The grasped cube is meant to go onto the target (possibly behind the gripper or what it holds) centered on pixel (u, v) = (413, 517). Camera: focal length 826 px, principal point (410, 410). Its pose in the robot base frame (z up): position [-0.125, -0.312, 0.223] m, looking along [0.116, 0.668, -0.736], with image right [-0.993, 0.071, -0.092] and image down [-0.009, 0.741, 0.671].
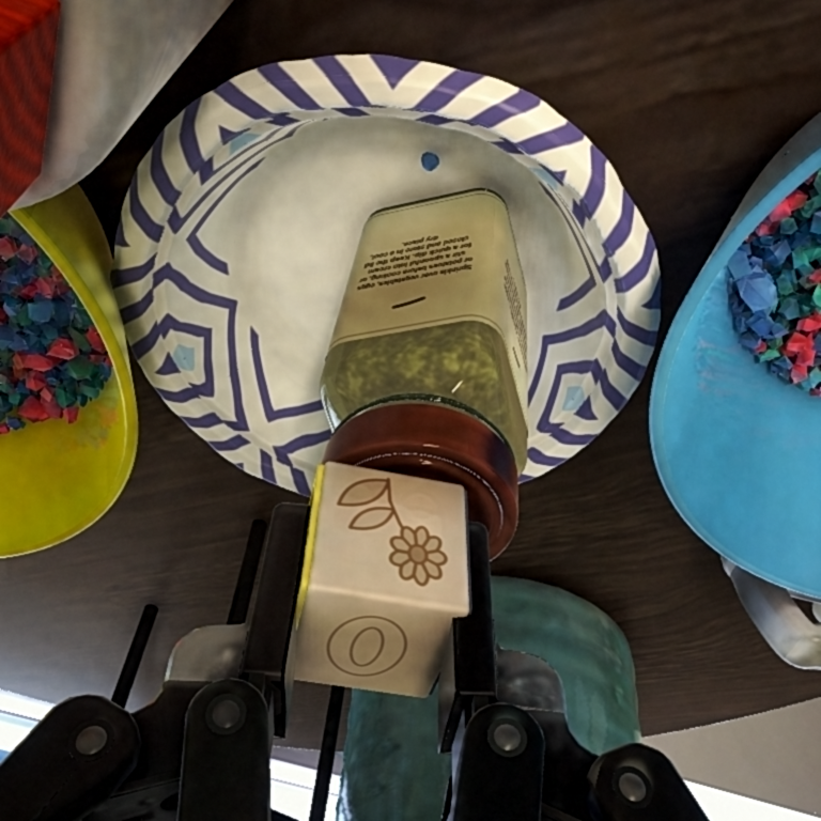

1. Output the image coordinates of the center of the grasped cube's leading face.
(378, 520)
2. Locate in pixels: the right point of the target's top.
(516, 531)
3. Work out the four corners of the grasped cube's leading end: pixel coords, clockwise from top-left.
(319, 457), (467, 483), (429, 574), (297, 553)
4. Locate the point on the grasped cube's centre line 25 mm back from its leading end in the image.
(371, 623)
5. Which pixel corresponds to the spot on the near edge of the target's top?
(425, 444)
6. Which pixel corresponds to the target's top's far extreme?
(404, 578)
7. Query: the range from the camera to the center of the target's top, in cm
17.7 cm
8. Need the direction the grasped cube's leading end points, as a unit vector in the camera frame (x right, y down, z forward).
[0.02, -0.66, 0.75]
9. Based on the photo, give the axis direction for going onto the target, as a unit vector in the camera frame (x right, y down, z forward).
[0.09, -0.67, 0.74]
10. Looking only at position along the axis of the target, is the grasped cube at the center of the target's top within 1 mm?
no
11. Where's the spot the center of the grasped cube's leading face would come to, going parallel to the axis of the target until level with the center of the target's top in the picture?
(380, 504)
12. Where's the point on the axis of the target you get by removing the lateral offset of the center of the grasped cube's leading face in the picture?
(412, 533)
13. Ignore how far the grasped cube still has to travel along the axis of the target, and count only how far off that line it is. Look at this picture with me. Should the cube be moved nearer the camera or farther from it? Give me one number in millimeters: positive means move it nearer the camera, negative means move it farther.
-2.8 mm
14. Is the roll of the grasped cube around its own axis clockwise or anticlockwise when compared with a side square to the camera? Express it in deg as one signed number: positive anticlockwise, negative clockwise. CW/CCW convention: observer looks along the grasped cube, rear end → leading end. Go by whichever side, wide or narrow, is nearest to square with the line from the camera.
-9.6
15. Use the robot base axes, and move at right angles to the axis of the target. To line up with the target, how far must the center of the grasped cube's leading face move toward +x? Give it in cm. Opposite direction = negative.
-0.67
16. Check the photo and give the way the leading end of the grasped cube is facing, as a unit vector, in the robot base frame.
[0.07, 0.01, -1.00]
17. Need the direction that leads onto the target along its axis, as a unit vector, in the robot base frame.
[0.00, 0.00, -1.00]
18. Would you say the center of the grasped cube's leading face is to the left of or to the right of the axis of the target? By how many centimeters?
left, 0.73 cm
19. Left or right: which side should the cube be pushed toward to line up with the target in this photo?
right
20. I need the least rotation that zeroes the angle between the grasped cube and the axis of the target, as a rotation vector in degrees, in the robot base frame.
[-1, 4, 0]
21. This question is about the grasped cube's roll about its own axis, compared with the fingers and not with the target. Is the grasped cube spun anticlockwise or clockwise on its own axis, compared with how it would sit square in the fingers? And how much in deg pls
clockwise, 7.0°
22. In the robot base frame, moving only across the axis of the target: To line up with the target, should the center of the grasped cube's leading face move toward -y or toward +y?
+y
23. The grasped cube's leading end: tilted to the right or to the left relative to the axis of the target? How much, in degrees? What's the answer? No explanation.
left, 4.1°
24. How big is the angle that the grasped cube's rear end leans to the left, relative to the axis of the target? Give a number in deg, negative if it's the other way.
-4.1
